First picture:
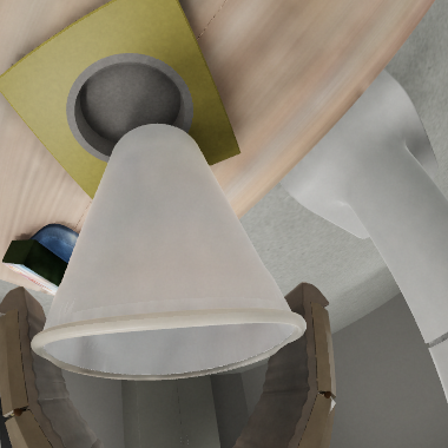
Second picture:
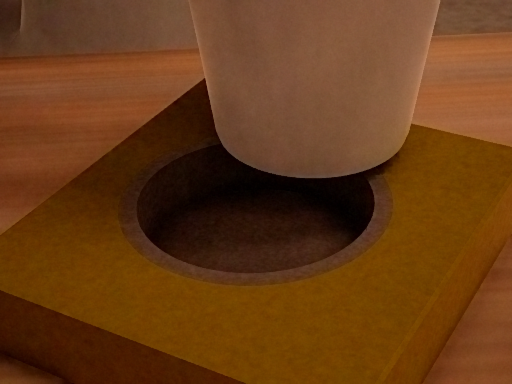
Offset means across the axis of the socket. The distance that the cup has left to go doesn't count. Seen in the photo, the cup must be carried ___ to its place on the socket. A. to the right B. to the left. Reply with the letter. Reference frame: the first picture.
B
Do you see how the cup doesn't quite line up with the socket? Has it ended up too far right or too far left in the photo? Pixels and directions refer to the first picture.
It's ended up too far right.
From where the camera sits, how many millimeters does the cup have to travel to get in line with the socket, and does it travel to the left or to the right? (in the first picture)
16.6 mm, to the left
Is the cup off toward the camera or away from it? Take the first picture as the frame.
away
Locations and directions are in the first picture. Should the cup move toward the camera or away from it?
toward
